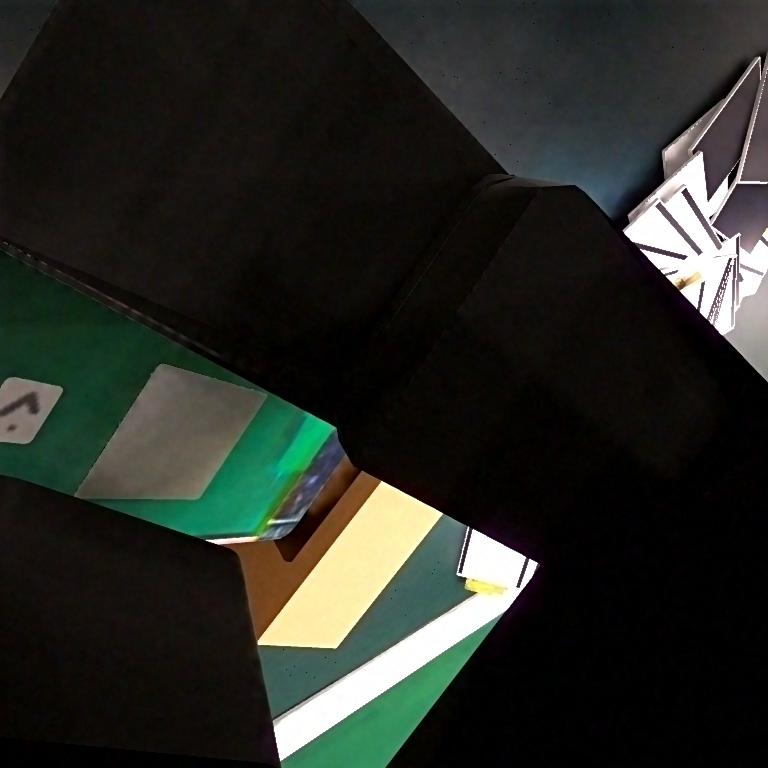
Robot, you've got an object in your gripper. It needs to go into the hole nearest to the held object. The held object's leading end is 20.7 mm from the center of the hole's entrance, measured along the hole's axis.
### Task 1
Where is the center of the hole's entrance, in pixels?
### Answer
(329, 479)

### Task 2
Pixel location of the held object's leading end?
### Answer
(328, 451)

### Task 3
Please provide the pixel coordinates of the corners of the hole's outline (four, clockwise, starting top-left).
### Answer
(369, 396), (398, 423), (287, 567), (267, 530)

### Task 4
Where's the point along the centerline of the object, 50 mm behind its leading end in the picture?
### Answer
(202, 427)

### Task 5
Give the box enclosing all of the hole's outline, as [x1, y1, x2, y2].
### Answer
[267, 396, 398, 567]

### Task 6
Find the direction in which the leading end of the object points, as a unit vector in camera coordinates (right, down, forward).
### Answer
[0.43, 0.21, 0.88]

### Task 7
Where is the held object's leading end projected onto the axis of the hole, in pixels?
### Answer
(284, 462)

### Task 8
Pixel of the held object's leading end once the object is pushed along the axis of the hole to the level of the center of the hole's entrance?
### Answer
(372, 470)

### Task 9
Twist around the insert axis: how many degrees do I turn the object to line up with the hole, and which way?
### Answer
2°, clockwise

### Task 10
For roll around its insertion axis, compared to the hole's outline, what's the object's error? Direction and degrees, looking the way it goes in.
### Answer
Counterclockwise 2°

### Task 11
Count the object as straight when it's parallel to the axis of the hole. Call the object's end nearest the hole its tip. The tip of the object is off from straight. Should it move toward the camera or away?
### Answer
toward

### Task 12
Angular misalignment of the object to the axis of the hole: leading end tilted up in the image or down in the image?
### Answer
up

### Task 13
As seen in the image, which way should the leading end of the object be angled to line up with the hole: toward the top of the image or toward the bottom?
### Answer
bottom

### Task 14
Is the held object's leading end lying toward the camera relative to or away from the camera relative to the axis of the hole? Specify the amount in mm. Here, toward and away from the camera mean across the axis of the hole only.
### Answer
toward, 16.7 mm

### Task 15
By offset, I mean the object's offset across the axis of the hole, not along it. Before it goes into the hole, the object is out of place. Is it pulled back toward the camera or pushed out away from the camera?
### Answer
Pulled back
